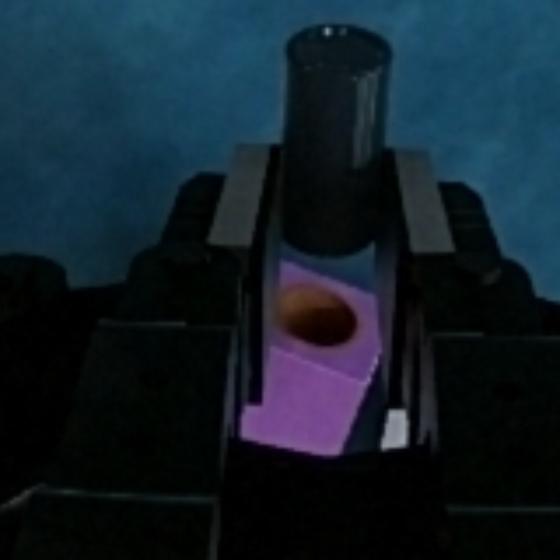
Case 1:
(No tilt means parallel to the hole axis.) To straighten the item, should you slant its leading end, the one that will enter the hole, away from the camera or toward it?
toward
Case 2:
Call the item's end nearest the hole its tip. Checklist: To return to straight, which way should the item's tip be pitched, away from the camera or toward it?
The tip should be pitched 3° toward the camera.
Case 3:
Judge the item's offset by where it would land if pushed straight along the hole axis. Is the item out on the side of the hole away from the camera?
No
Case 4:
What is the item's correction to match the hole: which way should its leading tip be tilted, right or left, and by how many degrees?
Left, 11 degrees
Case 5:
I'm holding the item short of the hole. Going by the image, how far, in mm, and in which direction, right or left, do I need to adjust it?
3 mm, right
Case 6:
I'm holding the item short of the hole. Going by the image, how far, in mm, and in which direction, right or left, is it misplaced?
3 mm, left
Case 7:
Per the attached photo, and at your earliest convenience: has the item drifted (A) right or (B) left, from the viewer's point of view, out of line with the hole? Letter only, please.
B
